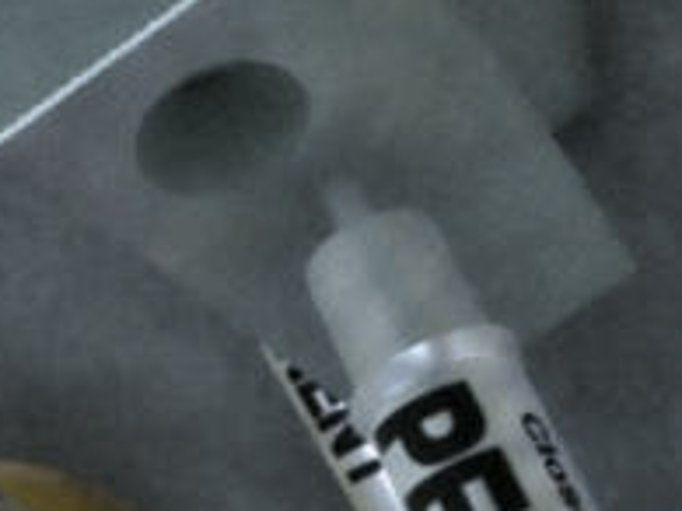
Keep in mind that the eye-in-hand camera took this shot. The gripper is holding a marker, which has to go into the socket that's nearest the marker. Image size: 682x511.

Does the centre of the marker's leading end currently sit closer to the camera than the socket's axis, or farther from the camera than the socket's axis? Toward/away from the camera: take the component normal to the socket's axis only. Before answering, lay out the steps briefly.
Leading end at [333, 179], socket at [224, 131]
Gap along the axis ≈ 1.9 mm
Pushed straight in, it lands at [325, 164]
Its miss has a component of 74.6 px farther from the camera
Scale that way ≈ 8.24 px/mm
Offset = 74.6 / 8.24 = 9.1 mm
=> Farther
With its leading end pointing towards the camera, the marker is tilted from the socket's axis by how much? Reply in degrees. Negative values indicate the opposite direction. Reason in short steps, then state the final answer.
Leading end at [333, 179]
20 mm back along its center line: [430, 372]
If it were straight, that would be at [432, 361]
The difference has a component of 9.4 px farther from the camera
At about 6.85 px/mm, that's 9.4 / 6.85 = 1.4 mm
Its back end leans asin(1.4 / 20) = 4° that way, so its leading end points closer to the camera
=> 4
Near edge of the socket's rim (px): [191, 73]
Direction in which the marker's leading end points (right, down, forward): [-0.41, -0.76, 0.49]
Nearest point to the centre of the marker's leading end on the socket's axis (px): [232, 147]
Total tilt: 4 degrees
